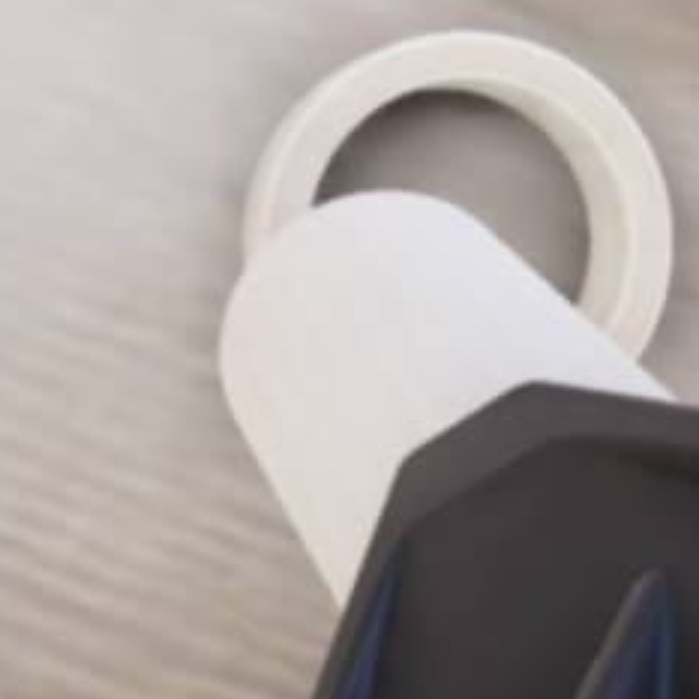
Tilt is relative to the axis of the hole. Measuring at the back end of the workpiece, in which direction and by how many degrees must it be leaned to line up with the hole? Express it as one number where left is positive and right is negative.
+5°

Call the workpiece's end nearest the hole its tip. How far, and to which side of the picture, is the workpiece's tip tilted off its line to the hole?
5° to the left

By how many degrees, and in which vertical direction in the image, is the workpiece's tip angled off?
15° up

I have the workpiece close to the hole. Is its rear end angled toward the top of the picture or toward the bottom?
Bottom

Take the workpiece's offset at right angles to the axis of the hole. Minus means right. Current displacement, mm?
11 mm

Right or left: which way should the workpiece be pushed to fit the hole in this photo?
It should be pushed to the right.

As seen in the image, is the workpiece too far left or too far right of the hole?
Too far left

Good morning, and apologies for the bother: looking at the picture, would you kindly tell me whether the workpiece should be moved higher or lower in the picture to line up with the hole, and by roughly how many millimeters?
Higher, by 9 mm

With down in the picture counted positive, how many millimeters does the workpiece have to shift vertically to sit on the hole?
-9 mm
